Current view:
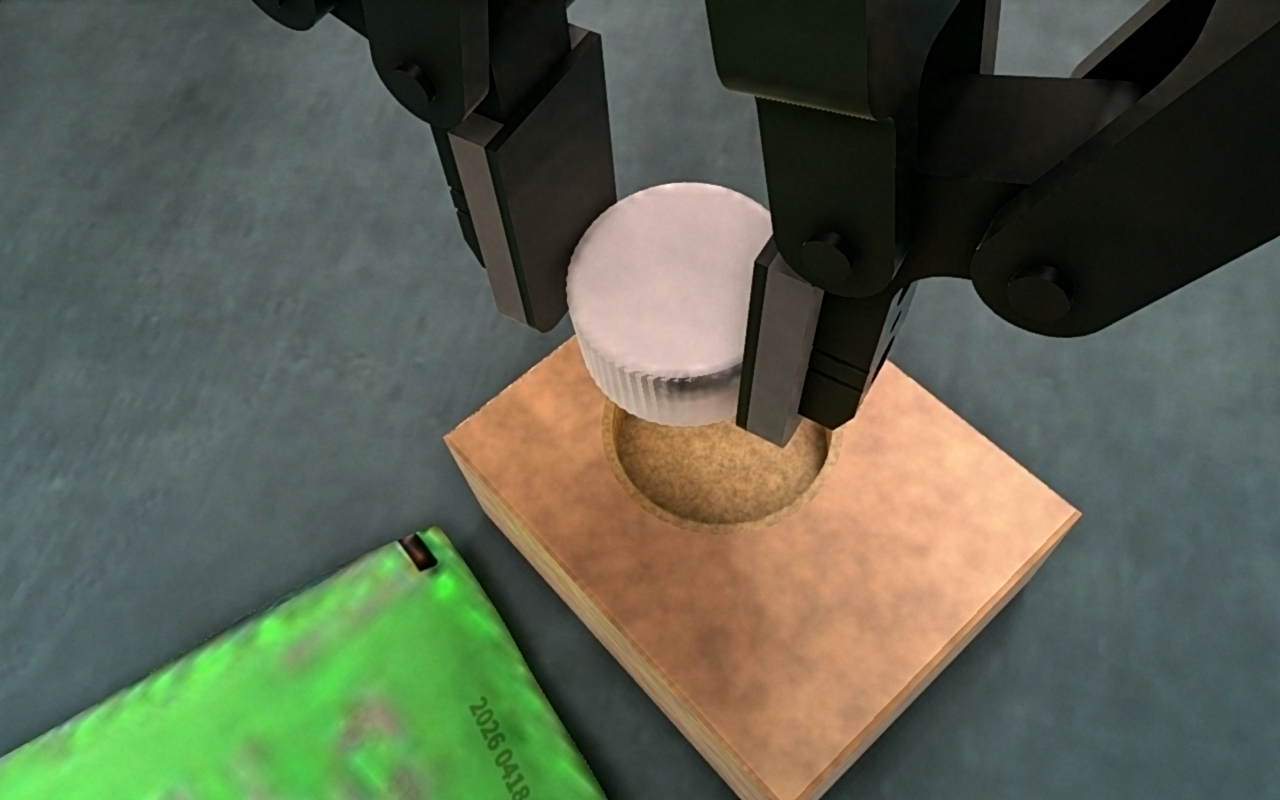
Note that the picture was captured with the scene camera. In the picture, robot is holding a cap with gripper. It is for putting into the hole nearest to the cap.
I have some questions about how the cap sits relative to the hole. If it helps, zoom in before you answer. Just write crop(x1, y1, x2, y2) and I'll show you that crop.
crop(400, 150, 910, 660)
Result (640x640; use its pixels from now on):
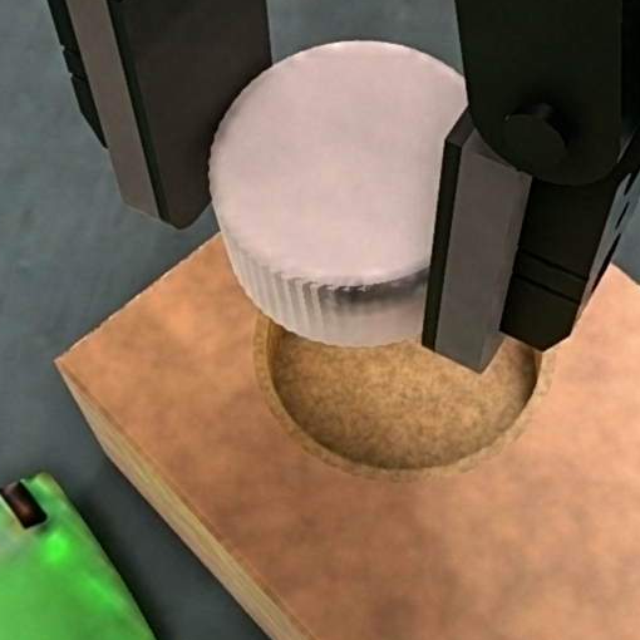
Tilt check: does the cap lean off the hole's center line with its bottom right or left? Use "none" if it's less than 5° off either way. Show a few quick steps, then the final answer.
Bottom at (361,229)
10 mm back along its center line: (356,184)
If it were straight, that would be at (357,180)
The difference has a component of 1.2 px left
At about 9.01 px/mm, that's 1.2 / 9.01 = 0.1 mm
Its top leans asin(0.1 / 10) = 1° that way, so its bottom points right
=> none
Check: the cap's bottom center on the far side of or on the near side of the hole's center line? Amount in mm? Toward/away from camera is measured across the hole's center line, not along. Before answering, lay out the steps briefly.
Bottom at (361,229), hole at (403,341)
Gap along the axis ≈ 26.7 mm
Pushed straight in, it lands at (368,335)
Its miss has a component of 7.1 px to the far side
Scale that way ≈ 6.47 px/mm
Offset = 7.1 / 6.47 = 1.1 mm
=> far side, 1.1 mm
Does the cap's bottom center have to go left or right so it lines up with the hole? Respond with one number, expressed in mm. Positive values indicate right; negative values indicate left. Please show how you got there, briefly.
Bottom at (361,229), hole at (403,341)
Gap along the axis ≈ 26.7 mm
Pushed straight in, it lands at (368,335)
Its miss has a component of 34.0 px left
Scale that way ≈ 7.34 px/mm
Offset = 34.0 / 7.34 = 4.6 mm
=> 4.6
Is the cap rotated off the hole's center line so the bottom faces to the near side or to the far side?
far side
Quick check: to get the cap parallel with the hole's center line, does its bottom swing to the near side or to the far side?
near side
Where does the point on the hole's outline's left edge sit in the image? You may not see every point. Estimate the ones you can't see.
(266,347)
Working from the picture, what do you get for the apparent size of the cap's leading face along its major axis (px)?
269 px
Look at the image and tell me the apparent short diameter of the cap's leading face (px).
233 px
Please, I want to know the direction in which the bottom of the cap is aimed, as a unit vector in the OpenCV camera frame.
[0.09, 0.43, 0.90]
